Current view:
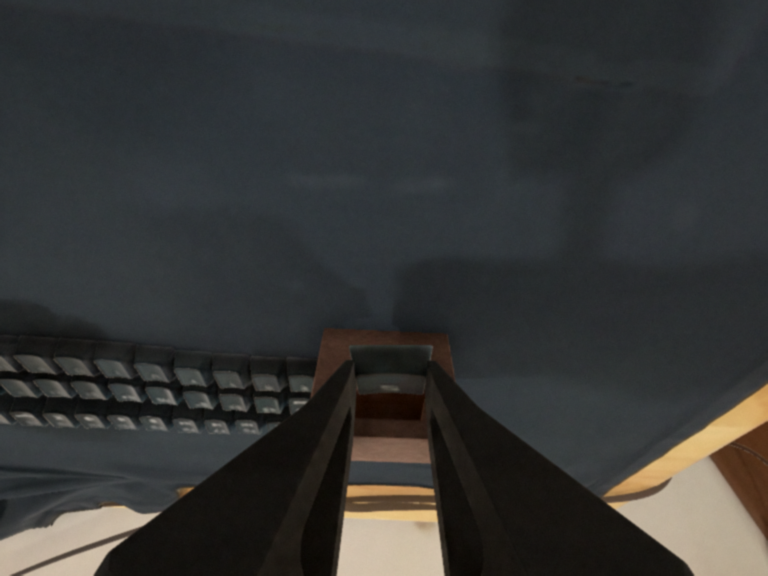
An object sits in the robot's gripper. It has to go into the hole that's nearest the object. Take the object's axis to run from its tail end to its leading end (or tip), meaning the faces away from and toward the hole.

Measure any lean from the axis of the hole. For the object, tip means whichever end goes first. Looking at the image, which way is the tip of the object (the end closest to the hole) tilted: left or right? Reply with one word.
right
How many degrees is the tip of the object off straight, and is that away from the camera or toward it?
5°, away from the camera
